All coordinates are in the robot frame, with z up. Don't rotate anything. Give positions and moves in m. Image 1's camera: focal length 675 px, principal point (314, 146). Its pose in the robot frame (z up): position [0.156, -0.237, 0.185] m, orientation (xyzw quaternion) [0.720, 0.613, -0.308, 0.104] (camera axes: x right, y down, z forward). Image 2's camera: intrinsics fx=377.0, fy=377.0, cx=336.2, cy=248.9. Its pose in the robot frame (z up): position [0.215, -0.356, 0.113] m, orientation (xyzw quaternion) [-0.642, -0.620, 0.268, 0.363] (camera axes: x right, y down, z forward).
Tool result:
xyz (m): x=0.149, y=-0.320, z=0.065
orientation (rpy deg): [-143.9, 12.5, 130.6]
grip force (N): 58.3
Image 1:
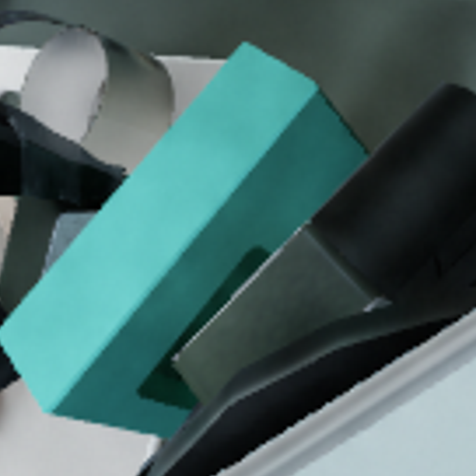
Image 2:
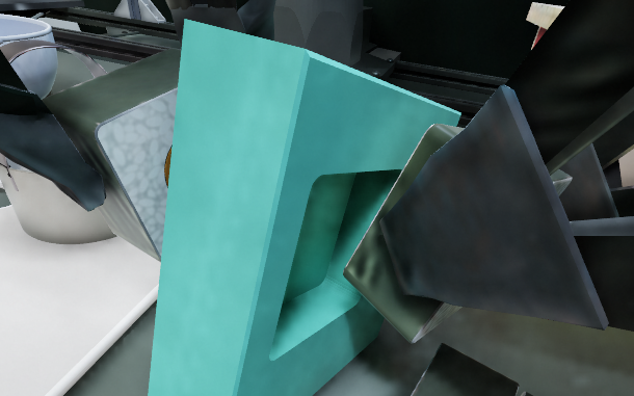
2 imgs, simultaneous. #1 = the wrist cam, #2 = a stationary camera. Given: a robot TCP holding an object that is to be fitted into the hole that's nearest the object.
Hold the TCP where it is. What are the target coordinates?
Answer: x=0.149, y=-0.320, z=0.065
